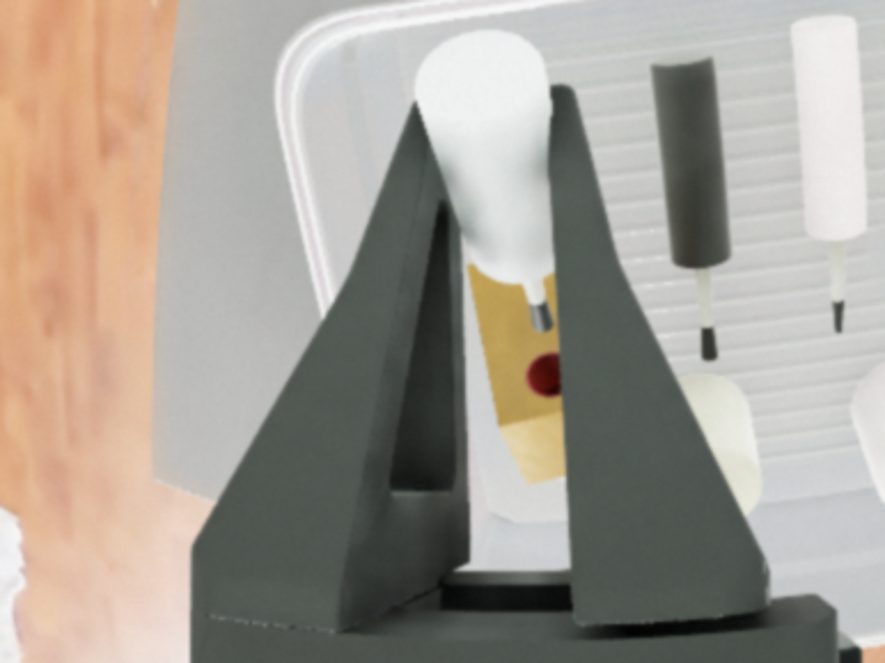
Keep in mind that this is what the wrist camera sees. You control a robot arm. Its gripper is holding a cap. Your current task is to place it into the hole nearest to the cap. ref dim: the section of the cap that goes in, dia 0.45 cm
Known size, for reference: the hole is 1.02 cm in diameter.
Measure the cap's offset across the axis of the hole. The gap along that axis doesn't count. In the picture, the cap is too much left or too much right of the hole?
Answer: Too much right
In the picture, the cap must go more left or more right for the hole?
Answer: More left
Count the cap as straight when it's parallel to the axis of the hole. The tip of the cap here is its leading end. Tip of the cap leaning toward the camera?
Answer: No
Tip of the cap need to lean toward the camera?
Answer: Yes
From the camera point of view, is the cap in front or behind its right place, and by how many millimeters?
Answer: Behind, 2.5 mm
